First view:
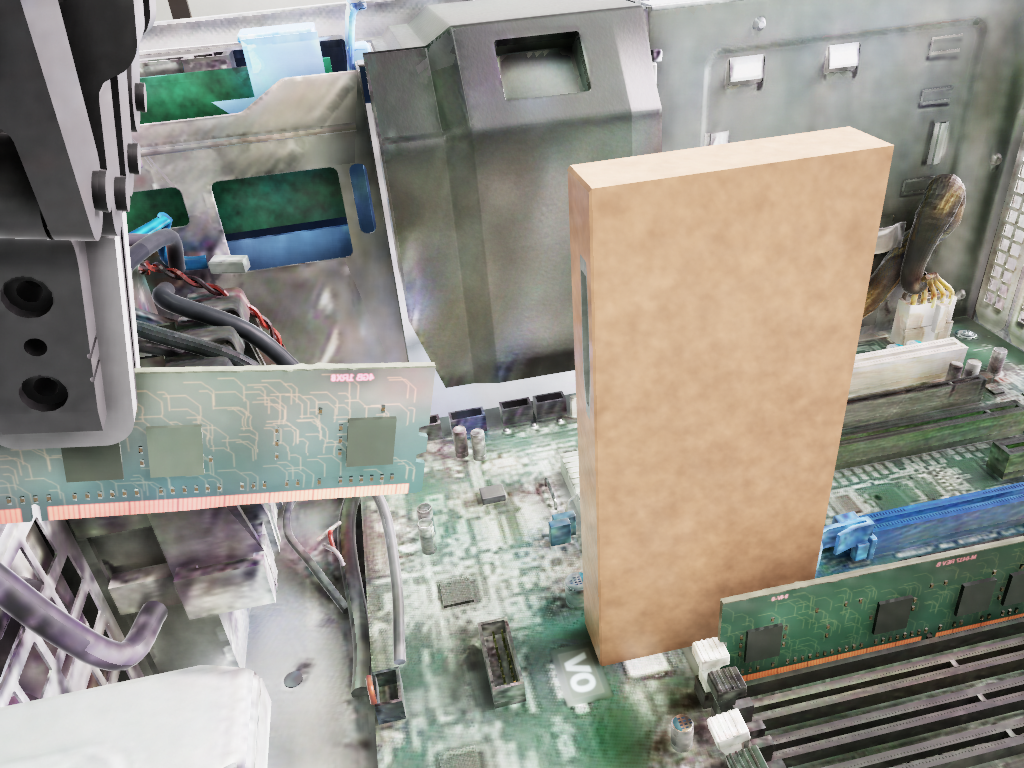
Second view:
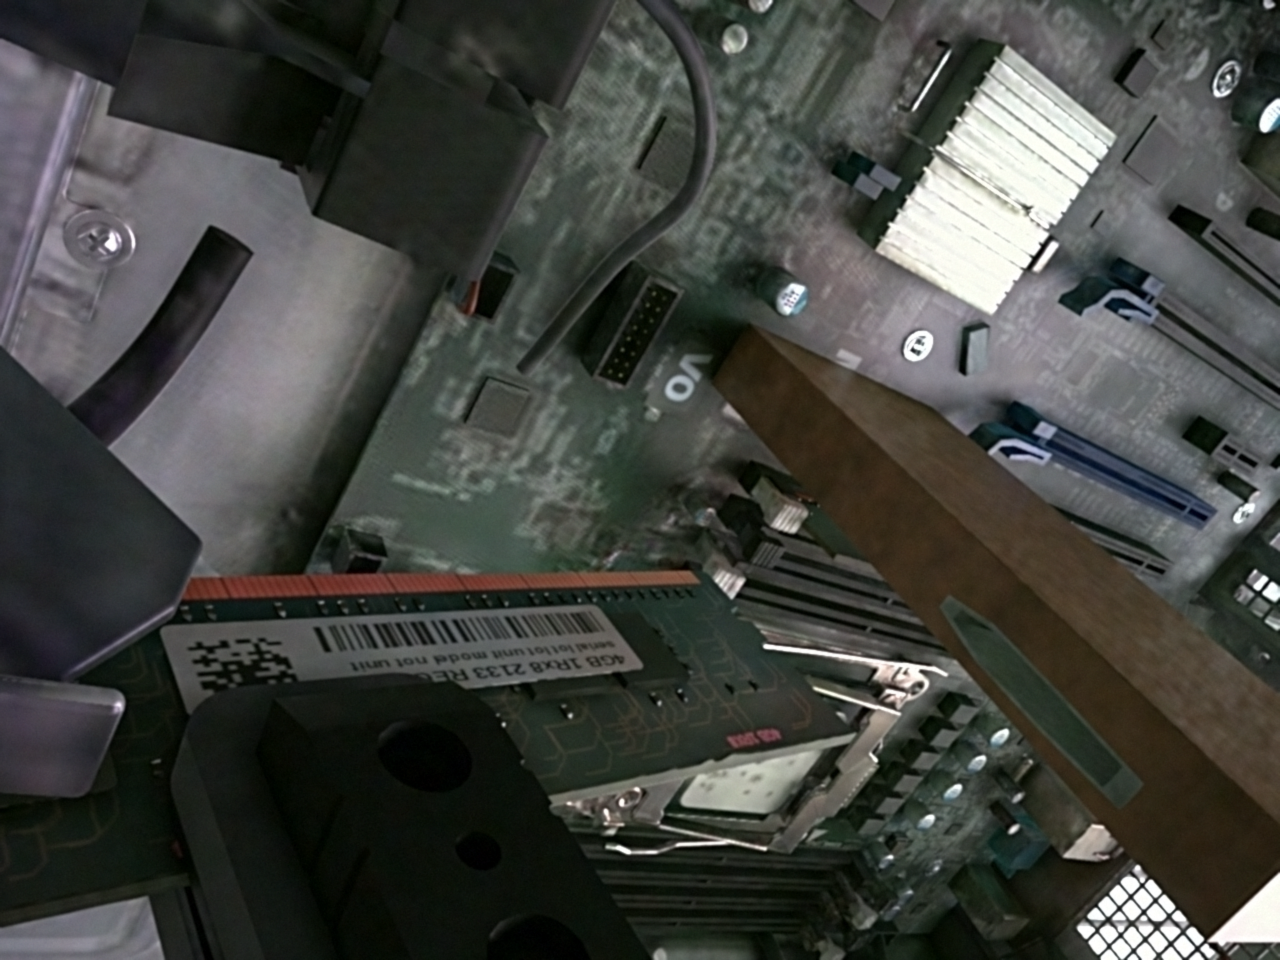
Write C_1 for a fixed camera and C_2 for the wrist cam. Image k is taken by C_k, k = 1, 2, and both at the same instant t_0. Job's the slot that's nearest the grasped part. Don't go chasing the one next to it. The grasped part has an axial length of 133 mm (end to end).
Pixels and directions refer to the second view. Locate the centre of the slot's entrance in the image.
[1027, 688]

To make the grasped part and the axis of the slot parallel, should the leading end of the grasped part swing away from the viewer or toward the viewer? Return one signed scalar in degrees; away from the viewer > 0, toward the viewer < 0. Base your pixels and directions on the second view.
-8

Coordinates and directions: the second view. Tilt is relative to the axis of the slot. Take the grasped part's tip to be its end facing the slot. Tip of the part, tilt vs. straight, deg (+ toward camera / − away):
-8°

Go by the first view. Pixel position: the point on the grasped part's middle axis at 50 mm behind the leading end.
[161, 442]

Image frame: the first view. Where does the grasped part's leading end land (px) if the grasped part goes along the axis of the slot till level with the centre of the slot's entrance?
[598, 399]

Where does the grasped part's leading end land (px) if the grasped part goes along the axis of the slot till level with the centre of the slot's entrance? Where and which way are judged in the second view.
[950, 689]

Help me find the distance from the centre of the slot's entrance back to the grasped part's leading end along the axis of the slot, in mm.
36.3 mm

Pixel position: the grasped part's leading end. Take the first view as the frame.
[427, 430]

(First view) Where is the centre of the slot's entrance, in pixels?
[585, 342]

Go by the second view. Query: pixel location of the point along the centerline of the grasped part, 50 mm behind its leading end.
[426, 687]

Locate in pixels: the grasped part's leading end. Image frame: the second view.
[772, 650]

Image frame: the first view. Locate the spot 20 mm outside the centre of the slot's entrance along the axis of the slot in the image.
[494, 357]

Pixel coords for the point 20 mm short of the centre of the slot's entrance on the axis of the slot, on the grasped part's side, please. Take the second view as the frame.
[935, 666]

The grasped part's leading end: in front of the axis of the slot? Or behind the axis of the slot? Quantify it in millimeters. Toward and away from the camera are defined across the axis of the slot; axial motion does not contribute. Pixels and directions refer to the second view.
Behind, 12.4 mm

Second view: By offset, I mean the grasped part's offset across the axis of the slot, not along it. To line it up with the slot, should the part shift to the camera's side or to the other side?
the camera's side

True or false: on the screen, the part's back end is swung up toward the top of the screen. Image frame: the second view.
False

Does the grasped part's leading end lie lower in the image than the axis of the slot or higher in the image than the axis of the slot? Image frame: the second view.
Lower

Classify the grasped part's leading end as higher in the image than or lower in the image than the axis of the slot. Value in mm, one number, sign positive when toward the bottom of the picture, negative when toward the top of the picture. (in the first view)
+12.4

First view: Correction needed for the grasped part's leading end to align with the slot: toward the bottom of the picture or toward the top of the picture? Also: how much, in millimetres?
Up, 12.4 mm
